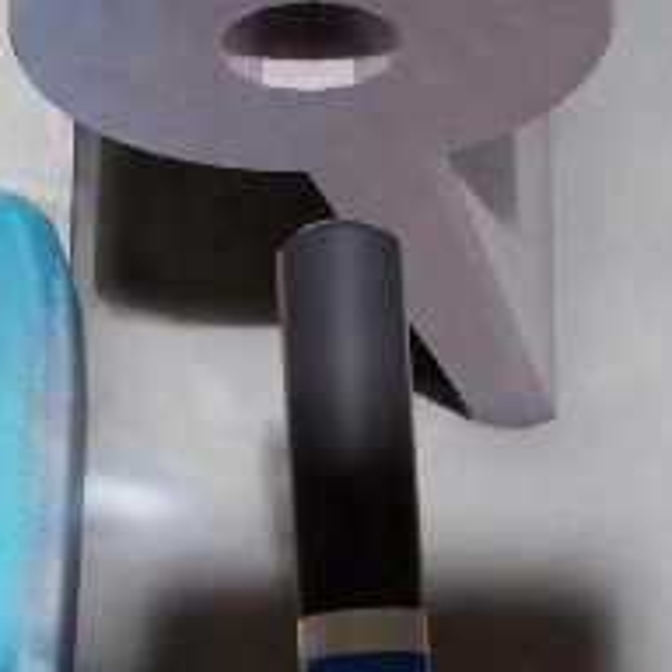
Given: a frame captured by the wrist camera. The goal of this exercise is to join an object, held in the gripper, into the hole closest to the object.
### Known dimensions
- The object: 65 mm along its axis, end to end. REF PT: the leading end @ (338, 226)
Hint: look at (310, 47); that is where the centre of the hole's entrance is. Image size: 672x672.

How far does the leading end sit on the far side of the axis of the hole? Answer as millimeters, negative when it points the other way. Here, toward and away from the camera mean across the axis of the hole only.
1.6

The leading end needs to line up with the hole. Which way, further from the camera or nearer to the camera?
nearer

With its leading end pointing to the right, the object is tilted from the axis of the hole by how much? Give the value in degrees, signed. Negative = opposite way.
-3

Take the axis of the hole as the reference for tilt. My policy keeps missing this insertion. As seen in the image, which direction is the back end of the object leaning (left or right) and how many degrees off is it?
Right, 3 degrees

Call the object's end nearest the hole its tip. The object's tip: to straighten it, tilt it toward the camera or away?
Away, by 4°.

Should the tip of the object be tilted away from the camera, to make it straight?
Yes

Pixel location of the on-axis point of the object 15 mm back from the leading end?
(353, 475)

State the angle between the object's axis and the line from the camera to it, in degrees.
72

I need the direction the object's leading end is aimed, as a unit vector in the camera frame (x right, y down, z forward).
[-0.06, -1.00, 0.05]

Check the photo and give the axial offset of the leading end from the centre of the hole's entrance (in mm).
10.5

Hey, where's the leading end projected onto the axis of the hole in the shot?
(311, 216)

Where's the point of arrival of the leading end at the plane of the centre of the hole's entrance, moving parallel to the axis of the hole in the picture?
(337, 59)

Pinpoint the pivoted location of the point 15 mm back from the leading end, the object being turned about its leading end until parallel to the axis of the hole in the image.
(339, 471)

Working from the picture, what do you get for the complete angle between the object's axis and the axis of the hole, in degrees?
5
